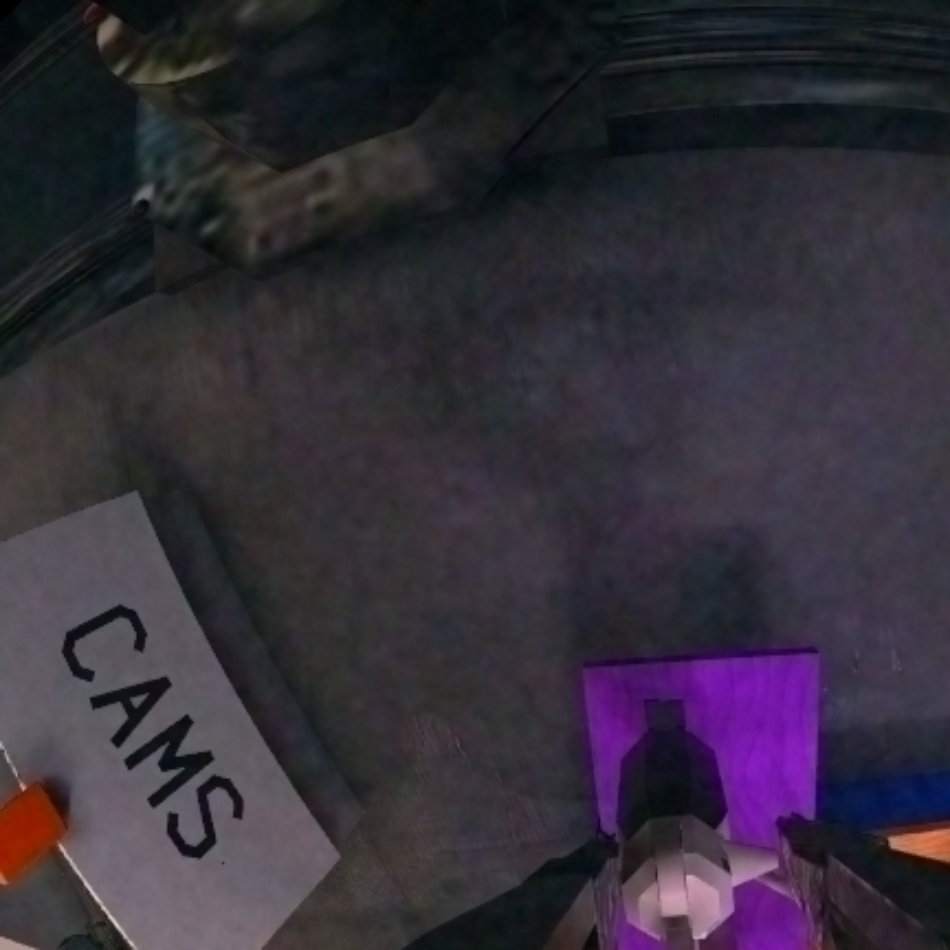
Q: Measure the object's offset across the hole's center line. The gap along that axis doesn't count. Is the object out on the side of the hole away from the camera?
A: Yes

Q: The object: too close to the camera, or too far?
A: Too far

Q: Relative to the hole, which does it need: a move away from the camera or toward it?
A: toward
